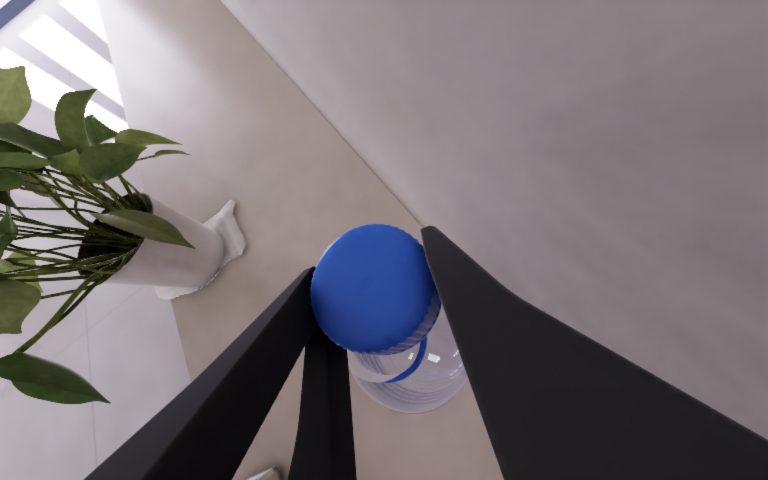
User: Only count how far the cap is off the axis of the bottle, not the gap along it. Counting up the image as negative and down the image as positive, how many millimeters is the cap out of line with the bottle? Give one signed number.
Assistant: -12.6 mm

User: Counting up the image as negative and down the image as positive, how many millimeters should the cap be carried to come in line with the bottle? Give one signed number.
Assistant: +12.6 mm

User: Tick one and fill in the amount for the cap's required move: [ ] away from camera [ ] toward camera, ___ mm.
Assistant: Away from camera, 6.4 mm

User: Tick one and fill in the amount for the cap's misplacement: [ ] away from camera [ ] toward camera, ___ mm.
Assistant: Toward camera, 6.4 mm

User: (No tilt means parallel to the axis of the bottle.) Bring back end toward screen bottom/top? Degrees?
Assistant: Toward screen bottom, 2.4°
